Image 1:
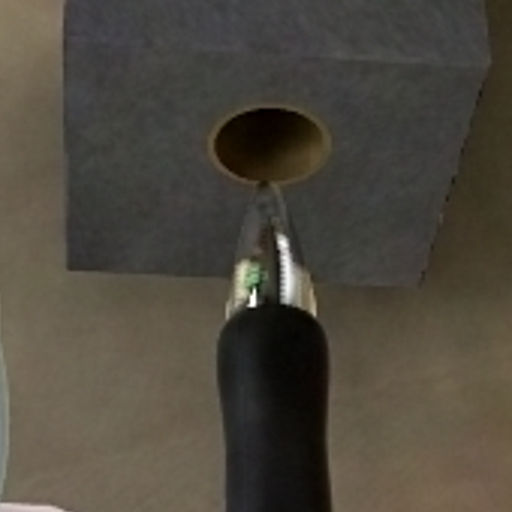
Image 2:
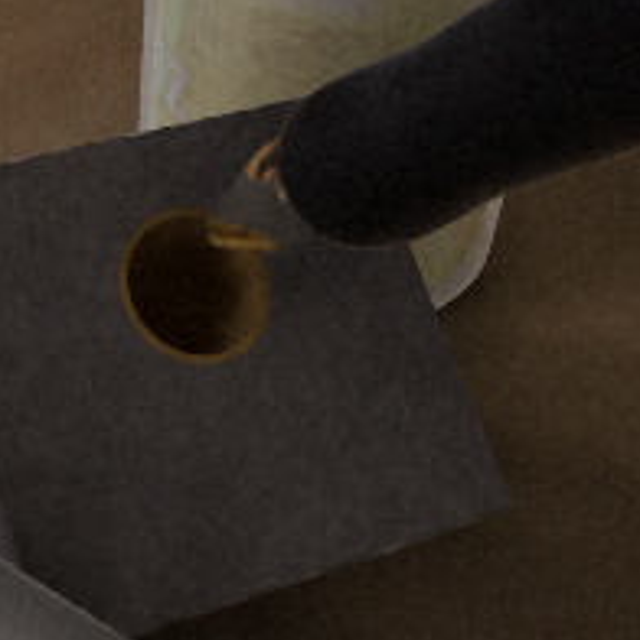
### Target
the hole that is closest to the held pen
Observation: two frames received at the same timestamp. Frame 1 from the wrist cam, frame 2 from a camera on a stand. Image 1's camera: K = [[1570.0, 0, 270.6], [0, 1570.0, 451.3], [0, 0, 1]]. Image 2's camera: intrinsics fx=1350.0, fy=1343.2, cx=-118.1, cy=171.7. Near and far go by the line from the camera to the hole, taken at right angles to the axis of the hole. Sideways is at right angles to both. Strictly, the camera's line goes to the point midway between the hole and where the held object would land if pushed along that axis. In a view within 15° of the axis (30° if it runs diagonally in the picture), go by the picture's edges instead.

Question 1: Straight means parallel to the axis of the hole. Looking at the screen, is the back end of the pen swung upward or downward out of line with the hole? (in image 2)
downward

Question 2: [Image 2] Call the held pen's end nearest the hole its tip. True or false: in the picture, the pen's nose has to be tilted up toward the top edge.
False

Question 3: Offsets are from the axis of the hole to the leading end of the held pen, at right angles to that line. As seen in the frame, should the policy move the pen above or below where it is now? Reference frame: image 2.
Below
